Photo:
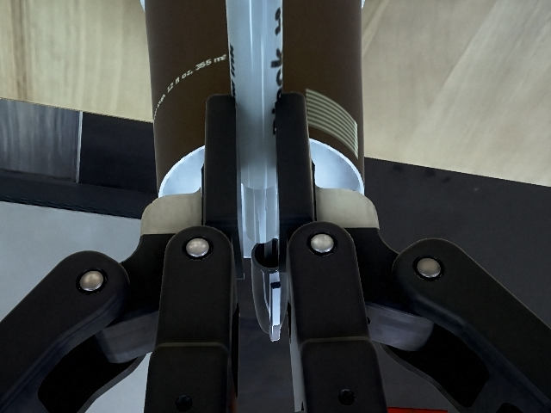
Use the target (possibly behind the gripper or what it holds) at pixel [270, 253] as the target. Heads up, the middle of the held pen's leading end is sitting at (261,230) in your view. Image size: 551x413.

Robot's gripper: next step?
Move the held pen 2.9 mm to the right and 1.6 mm further from the camera. Then push it straight in.
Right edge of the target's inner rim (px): (287,253)
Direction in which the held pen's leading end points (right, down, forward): [0.00, 0.60, 0.80]
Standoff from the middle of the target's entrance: 14.7 mm
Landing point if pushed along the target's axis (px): (261,257)
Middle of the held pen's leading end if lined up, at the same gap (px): (270,226)
